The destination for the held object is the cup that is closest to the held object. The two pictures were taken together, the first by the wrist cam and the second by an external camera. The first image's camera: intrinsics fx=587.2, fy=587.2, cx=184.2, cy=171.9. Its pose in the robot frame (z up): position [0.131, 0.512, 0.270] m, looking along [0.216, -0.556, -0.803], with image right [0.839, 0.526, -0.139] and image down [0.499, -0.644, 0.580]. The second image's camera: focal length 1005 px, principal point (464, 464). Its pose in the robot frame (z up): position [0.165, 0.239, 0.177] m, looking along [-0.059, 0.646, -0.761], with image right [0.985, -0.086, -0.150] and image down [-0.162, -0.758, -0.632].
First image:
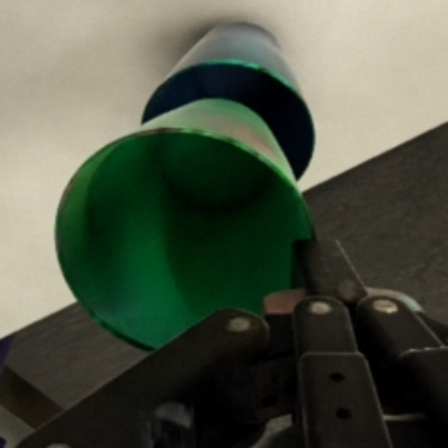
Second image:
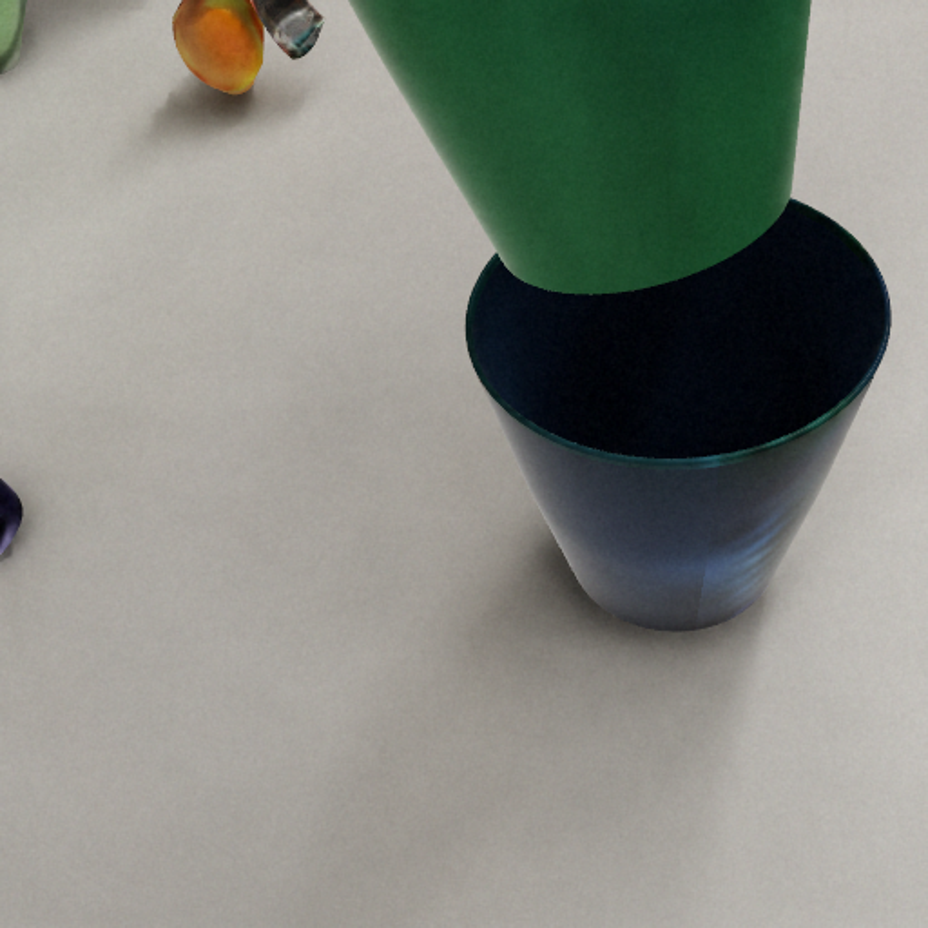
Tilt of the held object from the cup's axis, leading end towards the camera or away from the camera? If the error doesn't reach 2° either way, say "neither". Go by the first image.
Away
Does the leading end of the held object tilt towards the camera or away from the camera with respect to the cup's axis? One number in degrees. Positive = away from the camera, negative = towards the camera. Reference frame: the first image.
12.6
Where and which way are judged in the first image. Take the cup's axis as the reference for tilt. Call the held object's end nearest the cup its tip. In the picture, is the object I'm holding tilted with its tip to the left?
No
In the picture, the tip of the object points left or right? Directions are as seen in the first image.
right
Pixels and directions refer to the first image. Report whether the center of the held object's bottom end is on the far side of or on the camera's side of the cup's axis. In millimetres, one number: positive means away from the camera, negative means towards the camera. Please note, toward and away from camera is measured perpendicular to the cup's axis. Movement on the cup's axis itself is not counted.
-4
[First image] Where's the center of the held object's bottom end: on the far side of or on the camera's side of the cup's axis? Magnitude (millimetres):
Camera's side, 4 mm
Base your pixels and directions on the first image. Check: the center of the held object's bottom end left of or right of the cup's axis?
Left
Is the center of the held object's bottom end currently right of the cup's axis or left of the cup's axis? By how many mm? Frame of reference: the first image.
Left, 3 mm
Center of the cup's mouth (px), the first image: (226, 141)
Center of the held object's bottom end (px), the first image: (215, 158)
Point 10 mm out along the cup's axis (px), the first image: (224, 153)
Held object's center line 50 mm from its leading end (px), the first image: (198, 210)
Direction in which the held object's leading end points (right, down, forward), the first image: [0.16, -0.38, 0.91]
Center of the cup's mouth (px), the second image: (669, 302)
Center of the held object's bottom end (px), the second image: (639, 209)
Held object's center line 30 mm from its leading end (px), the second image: (603, 42)
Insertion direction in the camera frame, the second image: [0.15, 0.63, 0.76]
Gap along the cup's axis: 21 mm
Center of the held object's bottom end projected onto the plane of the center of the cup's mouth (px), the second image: (641, 298)
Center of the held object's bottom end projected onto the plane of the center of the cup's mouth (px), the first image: (219, 132)
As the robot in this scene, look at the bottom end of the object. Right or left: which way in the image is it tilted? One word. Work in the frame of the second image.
right
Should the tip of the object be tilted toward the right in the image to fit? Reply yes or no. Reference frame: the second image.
no
